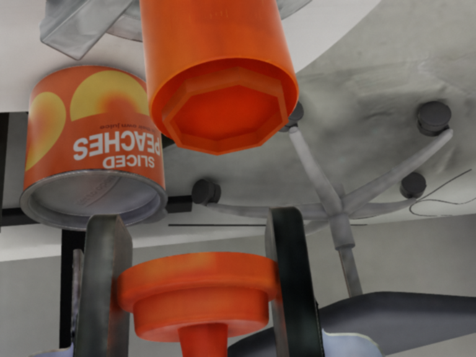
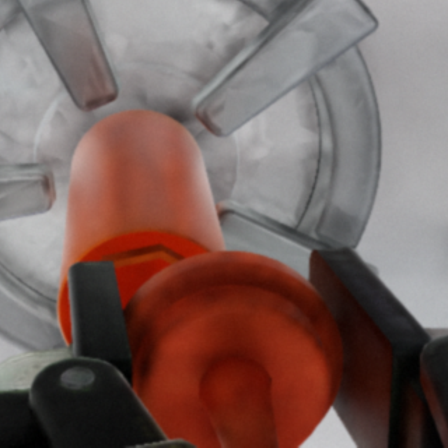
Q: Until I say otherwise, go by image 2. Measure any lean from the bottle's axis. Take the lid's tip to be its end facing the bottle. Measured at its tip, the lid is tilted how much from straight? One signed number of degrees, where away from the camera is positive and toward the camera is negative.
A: +2°

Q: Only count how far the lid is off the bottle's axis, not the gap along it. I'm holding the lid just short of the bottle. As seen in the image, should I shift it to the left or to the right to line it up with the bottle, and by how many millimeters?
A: To the left, 12 mm

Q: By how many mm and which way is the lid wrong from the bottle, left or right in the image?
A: 12 mm right

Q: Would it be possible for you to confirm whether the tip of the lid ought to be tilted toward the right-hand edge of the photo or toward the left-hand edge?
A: It ought to be tilted toward the right-hand edge.

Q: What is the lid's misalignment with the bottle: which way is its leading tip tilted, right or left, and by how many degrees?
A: Left, 4 degrees

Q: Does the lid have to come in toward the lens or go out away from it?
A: out
